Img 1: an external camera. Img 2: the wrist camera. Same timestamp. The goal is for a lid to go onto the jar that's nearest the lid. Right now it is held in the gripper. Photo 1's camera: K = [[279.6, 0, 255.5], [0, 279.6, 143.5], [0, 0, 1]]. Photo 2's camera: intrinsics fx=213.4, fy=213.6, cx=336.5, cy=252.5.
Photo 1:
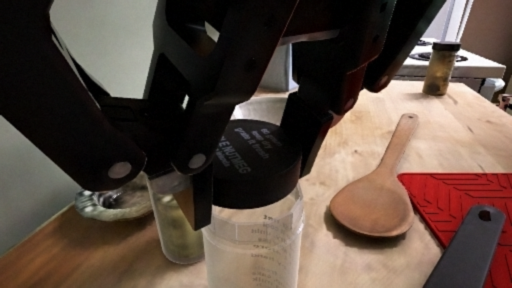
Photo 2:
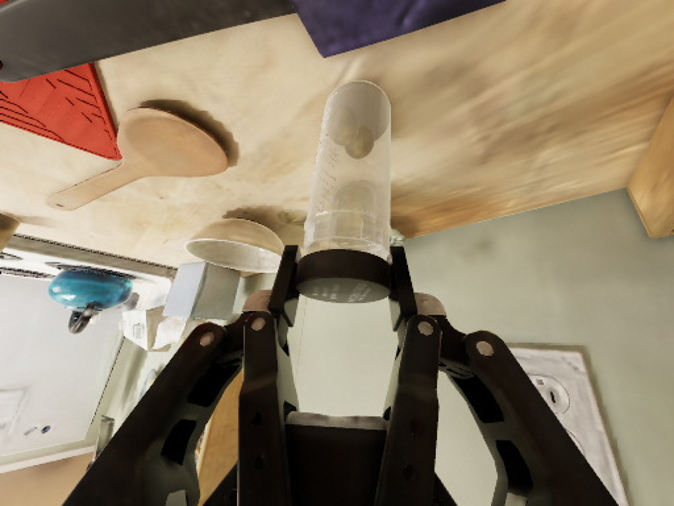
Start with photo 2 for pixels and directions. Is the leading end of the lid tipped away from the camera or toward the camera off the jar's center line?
away
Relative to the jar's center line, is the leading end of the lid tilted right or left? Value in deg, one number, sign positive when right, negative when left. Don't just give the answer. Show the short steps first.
Leading end at [343, 269]
10 mm back along its center line: [343, 286]
If it were straight, that would be at [342, 287]
The difference has a component of 0.2 px right
At about 1.88 px/mm, that's 0.2 / 1.88 = 0.1 mm
Its back end leans asin(0.1 / 10) = 1° that way, so its leading end points left
=> -1
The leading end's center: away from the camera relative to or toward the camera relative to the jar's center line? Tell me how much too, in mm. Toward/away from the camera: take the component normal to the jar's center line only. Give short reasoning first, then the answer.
Photo 2: leading end at [343, 269], jar at [345, 254]
Photo 1: leading end at [242, 169], jar at [251, 189]
Let g be the gap along the axis, d the offset away from photo 2's camera, and s the offset to the right in photo 2
s ≈ -0.4 mm
In photo 2 it looks 8.2 mm out along the axis: 0.94 g + 0.34 d = 8.2
In photo 1 it looks -3.9 mm across the axis (right is positive): -0.52 d - 0.86 s = -3.9
Solving: g = 5.8 mm, d = 8.2 mm
=> away, 8.2 mm
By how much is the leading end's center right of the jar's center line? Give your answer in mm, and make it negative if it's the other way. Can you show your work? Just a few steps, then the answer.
Leading end at [343, 269], jar at [345, 254]
Gap along the axis ≈ 5.7 mm
Pushed straight on, it lands at [344, 259]
Its miss has a component of 0.8 px left
Scale that way ≈ 1.84 px/mm
Offset = 0.8 / 1.84 = 0.4 mm
=> -0.4
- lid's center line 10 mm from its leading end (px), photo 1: [242, 151]
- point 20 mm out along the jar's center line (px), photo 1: [250, 148]
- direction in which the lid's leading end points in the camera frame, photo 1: [-0.02, 0.86, 0.52]
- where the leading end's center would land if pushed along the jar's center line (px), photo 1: [242, 180]
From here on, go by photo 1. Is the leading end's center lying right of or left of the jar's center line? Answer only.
left
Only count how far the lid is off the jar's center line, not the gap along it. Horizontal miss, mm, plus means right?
-3.8 mm
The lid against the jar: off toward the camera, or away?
away
